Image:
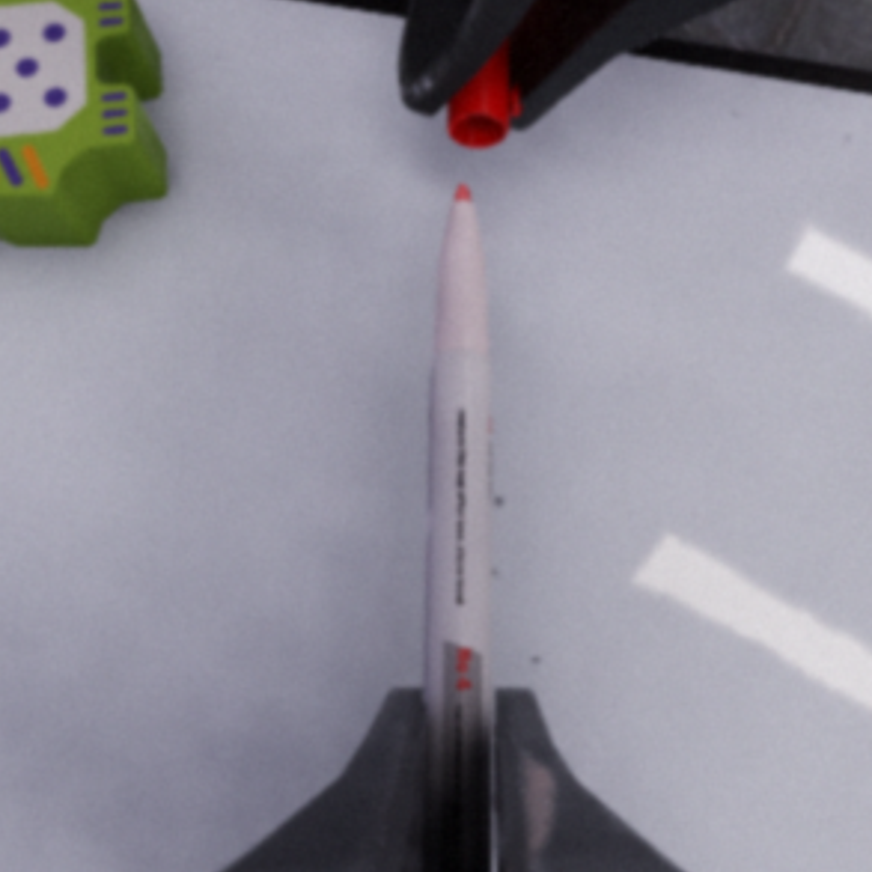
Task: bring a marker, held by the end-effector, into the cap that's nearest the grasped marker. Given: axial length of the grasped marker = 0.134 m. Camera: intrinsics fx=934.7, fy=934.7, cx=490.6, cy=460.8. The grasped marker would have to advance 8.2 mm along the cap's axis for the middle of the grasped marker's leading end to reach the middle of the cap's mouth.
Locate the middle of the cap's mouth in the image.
(478, 131)
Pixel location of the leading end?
(462, 185)
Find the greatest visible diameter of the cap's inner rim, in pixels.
52 px
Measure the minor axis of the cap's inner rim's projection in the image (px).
30 px
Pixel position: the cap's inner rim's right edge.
(504, 131)
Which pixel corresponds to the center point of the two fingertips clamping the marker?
(458, 690)
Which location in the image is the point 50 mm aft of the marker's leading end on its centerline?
(460, 464)
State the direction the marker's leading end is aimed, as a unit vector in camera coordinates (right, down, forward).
[0.00, -0.96, 0.29]
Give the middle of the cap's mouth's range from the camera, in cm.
16.9 cm
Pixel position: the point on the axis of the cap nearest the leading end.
(478, 174)
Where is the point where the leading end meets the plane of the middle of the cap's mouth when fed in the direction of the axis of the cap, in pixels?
(462, 143)
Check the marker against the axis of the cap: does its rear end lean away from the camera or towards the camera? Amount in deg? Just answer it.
towards, 2.5°
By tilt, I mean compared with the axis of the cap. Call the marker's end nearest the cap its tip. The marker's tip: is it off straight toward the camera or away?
Away, by 2.5°.
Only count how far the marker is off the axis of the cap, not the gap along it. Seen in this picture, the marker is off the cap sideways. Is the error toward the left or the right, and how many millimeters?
Toward the left, 2.6 mm
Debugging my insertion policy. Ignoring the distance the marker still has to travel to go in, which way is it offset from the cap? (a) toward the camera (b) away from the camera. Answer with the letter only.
b
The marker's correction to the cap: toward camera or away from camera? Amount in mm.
Toward camera, 3.6 mm.
